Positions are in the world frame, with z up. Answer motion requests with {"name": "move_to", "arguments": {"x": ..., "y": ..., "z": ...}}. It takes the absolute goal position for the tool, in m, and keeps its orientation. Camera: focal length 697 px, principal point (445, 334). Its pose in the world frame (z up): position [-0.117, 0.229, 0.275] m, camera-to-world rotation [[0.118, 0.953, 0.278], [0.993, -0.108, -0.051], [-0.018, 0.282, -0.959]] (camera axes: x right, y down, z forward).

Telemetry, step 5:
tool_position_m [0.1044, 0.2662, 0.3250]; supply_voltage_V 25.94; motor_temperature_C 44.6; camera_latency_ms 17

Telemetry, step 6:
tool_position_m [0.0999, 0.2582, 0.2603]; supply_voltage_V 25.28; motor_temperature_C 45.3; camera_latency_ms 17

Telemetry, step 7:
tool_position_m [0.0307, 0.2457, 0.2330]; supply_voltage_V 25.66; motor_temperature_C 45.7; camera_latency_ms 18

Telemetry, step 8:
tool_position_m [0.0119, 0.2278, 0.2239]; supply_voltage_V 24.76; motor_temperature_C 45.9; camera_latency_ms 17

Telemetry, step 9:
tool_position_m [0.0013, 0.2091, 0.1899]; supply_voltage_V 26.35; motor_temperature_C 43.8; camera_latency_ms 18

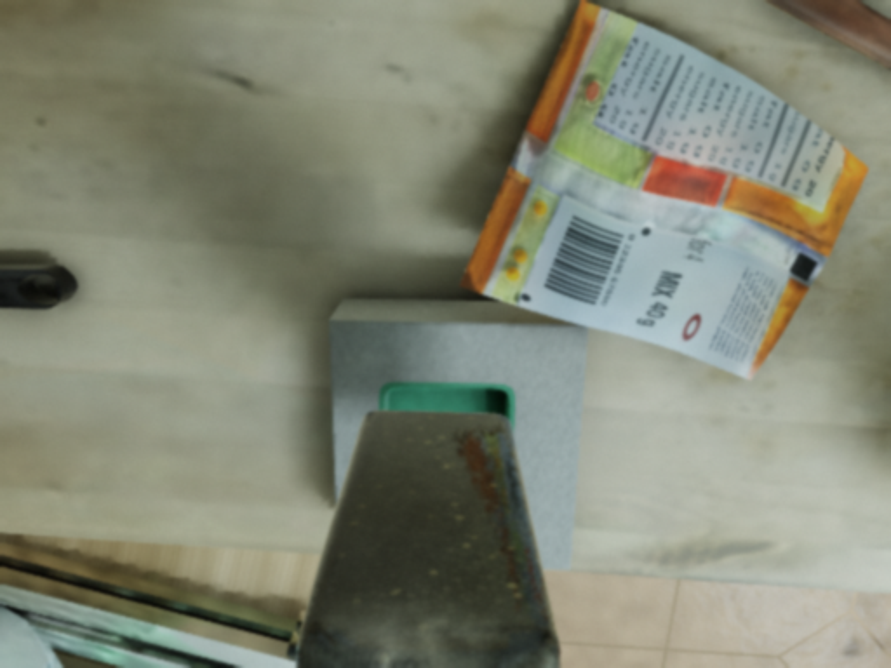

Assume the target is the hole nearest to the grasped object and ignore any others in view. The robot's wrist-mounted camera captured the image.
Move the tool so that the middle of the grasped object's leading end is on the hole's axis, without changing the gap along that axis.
{"name": "move_to", "arguments": {"x": 0.0138, "y": 0.2107, "z": 0.1899}}
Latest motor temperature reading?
43.8 C
